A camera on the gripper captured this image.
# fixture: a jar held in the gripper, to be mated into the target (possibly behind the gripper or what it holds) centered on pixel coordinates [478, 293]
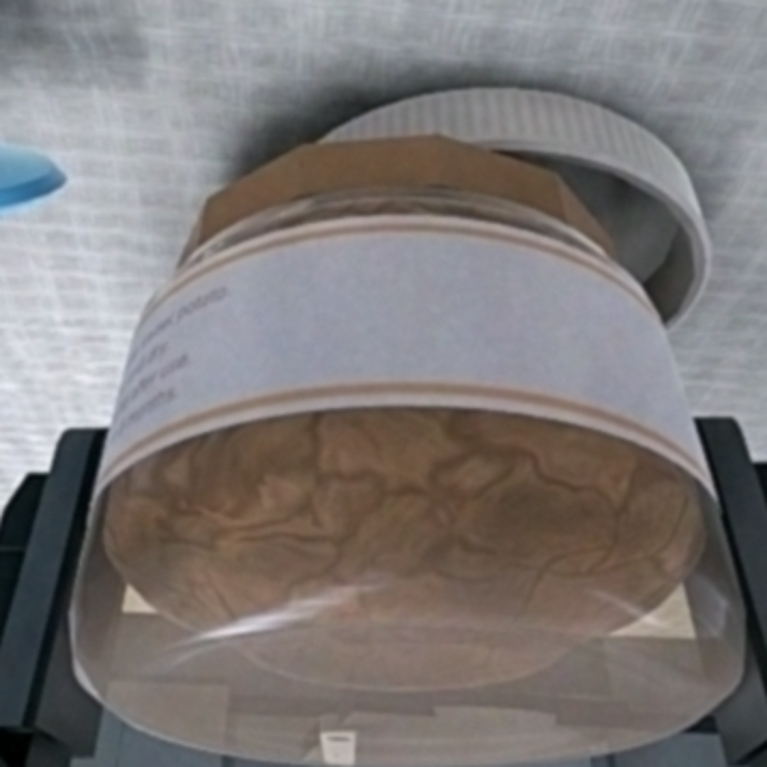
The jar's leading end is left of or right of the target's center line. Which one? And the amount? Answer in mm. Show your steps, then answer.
Leading end at x=393, y=289, target at x=478, y=293
Gap along the axis ≈ 4.5 mm
Pushed straight in, it lands at x=393, y=267
Its miss has a component of 83.8 px left
Scale that way ≈ 5.47 px/mm
Offset = 83.8 / 5.47 = 15.3 mm
Final answer: 15.3 mm left
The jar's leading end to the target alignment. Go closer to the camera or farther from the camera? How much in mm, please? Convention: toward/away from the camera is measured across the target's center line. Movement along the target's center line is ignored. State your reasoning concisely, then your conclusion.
Leading end at x=393, y=289, target at x=478, y=293
Gap along the axis ≈ 4.5 mm
Pushed straight in, it lands at x=393, y=267
Its miss has a component of 29.1 px closer to the camera
Scale that way ≈ 3.08 px/mm
Offset = 29.1 / 3.08 = 9.4 mm
Final answer: 9.4 mm farther
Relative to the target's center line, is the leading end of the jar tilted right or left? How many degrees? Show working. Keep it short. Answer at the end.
Leading end at x=393, y=289
50 mm back along its center line: x=399, y=596
If it were straight, that would be at x=397, y=601
The difference has a component of 3.5 px right
At about 7.43 px/mm, that's 3.5 / 7.43 = 0.5 mm
Its rear end leans asin(0.5 / 50) = 1° that way, so its leading end points left
Final answer: 1 degree left
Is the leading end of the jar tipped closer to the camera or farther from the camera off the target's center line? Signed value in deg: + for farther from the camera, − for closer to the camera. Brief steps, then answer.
Leading end at x=393, y=289
50 mm back along its center line: x=399, y=596
If it were straight, that would be at x=397, y=601
The difference has a component of 4.9 px closer to the camera
At about 2.2 px/mm, that's 4.9 / 2.2 = 2.2 mm
Its rear end leans asin(2.2 / 50) = 3° that way, so its leading end points farther from the camera
Final answer: 3
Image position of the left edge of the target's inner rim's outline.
x=274, y=301
